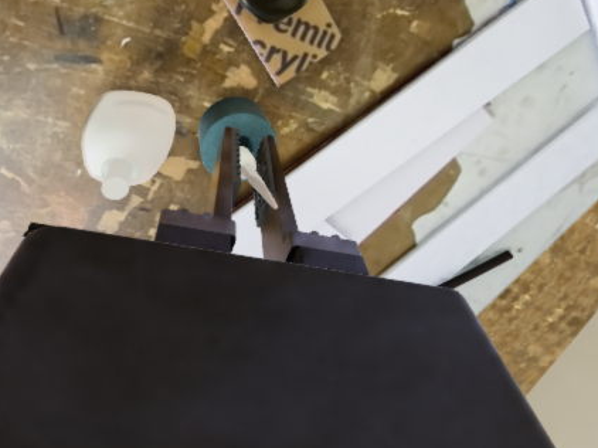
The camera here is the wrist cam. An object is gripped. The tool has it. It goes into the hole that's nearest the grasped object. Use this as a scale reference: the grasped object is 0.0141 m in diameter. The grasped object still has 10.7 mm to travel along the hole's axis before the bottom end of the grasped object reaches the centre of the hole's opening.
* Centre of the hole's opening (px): [239, 148]
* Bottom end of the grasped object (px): [238, 159]
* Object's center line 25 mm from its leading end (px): [247, 170]
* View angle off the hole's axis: 32°
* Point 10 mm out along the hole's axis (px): [242, 158]
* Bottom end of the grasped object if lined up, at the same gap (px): [242, 159]
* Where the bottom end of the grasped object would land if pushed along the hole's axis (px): [235, 149]
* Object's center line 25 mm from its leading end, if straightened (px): [247, 188]

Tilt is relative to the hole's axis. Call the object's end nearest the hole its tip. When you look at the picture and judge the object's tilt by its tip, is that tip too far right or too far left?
The tip is too far left.

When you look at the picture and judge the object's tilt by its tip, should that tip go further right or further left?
The tip should go further right.

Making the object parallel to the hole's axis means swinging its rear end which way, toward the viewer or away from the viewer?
Away
